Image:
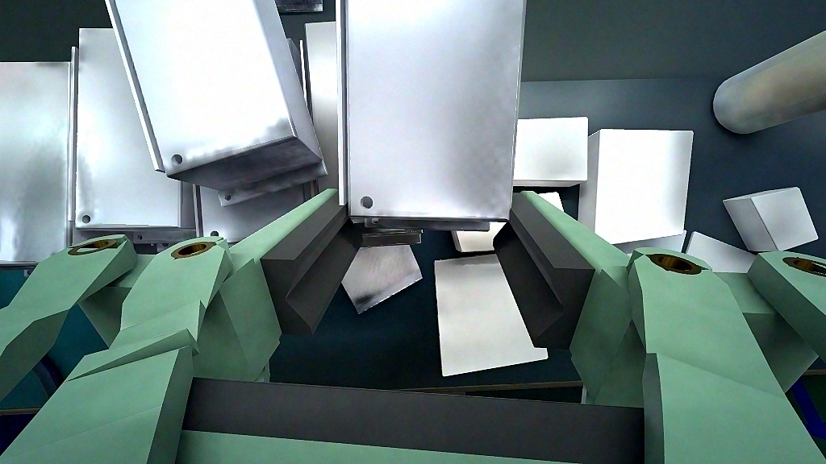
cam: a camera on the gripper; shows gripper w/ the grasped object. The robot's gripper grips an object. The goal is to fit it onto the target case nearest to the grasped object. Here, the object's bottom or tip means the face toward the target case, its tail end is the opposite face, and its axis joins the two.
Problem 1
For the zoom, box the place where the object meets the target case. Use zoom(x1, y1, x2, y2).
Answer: zoom(230, 0, 620, 390)
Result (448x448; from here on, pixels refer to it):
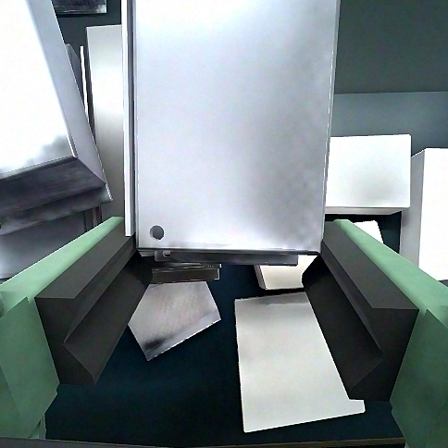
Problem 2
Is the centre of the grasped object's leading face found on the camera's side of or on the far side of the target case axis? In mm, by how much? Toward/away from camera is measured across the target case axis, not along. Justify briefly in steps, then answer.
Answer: Bottom at (229, 107), target case at (152, 134)
Gap along the axis ≈ 25.1 mm
Pushed straight on, it lands at (224, 139)
Its miss has a component of 13.3 px towards the camera
Scale that way ≈ 2.3 px/mm
Offset = 13.3 / 2.3 = 5.8 mm
Final answer: 5.8 mm to the camera's side
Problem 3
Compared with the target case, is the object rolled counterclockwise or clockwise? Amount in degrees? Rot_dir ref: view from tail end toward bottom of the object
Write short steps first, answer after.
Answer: Across its bottom, its midline runs from (154, 108) to (307, 107)
Matched to the target case, that would run from (154, 117) to (307, 97)
So it's rolled about 6° clockwise
Final answer: 6° clockwise
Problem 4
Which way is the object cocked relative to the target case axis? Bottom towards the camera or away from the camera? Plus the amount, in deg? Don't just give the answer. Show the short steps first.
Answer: If it were straight, the object would be seen about 29° from end-on
It's seen about 20° from end-on
Its tail end leans 29 - 20 = 9° towards the camera, so its bottom points away from the camera
Final answer: 9° away
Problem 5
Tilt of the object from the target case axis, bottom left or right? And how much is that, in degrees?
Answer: 7° right
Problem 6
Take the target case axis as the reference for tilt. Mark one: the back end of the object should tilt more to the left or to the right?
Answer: right
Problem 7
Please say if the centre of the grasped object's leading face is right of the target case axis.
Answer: Yes
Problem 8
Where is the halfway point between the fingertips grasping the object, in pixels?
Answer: (226, 247)
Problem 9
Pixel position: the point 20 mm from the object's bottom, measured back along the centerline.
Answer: (227, 81)
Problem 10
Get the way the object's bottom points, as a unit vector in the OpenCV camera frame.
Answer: [0.08, -0.14, 0.99]
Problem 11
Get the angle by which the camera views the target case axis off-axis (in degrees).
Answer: 26
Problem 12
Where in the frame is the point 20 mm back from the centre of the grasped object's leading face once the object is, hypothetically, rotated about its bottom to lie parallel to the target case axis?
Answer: (235, 69)
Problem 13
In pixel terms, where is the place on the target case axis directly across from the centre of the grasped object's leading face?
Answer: (139, 101)
